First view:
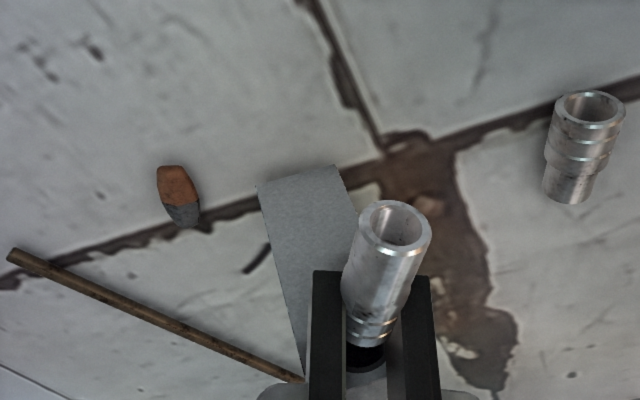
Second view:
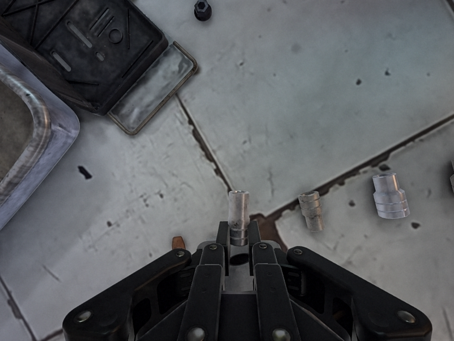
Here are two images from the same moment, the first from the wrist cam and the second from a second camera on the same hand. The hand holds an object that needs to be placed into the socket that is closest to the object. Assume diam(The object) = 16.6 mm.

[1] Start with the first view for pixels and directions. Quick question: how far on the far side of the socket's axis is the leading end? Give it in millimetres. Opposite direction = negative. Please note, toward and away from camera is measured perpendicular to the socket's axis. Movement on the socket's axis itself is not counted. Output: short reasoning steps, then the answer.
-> The first view: leading end at (362, 319), socket at (357, 339)
The second view: leading end at (238, 242), socket at (239, 259)
Let g be the gap along the axis, d the offset away from the first view's camera, and s the offset to the right in the first view
s ≈ 1.9 mm
In the first view it looks 4.8 mm out along the axis: 0.47 g + 0.88 d - 0.01 s = 4.8
In the second view it looks 11.6 mm out along the axis: 0.92 g + 0.4 d - 0.01 s = 11.6
Solving: g = 13.3 mm, d = -1.7 mm
=> -1.7
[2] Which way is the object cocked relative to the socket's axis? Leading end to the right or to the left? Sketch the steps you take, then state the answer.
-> Leading end at (362, 319)
30 mm back along its center line: (386, 251)
If it were straight, that would be at (355, 250)
The difference has a component of 30.9 px to the right
At about 4.51 px/mm, that's 30.9 / 4.51 = 6.9 mm
Its tail end leans asin(6.9 / 30) = 13° that way, so its leading end points to the left
=> left
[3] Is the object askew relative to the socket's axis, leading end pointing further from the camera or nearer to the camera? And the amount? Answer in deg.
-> 1° further
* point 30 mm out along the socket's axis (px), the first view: (350, 279)
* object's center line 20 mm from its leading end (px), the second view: (238, 216)
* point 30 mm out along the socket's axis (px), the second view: (231, 221)
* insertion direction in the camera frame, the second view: [0.22, 0.98, 0.01]
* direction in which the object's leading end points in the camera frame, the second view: [-0.01, 1.00, 0.02]
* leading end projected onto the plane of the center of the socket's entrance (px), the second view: (242, 259)
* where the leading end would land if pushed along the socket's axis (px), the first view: (365, 343)
